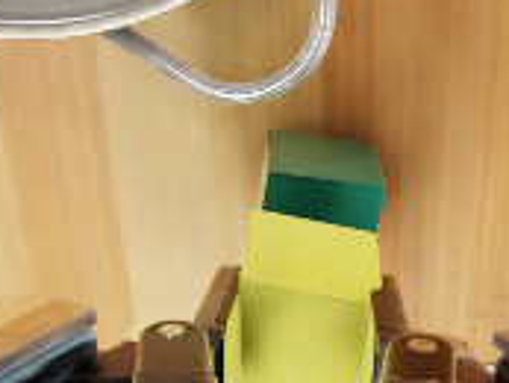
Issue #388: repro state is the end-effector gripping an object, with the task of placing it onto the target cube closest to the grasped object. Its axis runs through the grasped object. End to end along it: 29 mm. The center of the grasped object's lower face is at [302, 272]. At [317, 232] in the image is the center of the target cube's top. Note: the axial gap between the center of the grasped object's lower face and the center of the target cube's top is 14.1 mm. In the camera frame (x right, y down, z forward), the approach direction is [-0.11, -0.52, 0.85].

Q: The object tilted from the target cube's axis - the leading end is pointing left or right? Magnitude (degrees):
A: Right, 3.2°
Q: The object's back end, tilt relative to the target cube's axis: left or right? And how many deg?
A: Left, 3.2°
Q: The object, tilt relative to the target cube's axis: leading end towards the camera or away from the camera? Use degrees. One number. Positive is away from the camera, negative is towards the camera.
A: -1.2
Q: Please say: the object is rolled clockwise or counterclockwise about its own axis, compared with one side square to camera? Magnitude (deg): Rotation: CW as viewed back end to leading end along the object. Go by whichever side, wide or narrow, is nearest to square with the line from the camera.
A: Clockwise, 9.4°
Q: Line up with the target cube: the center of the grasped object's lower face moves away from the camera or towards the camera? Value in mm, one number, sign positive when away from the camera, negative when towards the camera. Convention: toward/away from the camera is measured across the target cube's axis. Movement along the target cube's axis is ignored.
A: -2
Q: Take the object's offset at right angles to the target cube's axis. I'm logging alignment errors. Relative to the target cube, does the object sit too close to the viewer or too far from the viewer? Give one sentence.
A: It sits too far from the viewer.
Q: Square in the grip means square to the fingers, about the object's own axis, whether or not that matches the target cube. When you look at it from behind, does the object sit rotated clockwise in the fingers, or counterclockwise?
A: clockwise
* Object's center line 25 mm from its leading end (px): [299, 336]
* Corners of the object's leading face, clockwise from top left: [252, 207], [376, 232], [347, 331], [232, 309]
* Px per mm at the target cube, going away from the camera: 3.5
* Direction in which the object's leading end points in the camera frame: [-0.05, -0.54, 0.84]
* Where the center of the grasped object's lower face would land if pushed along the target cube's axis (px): [300, 242]
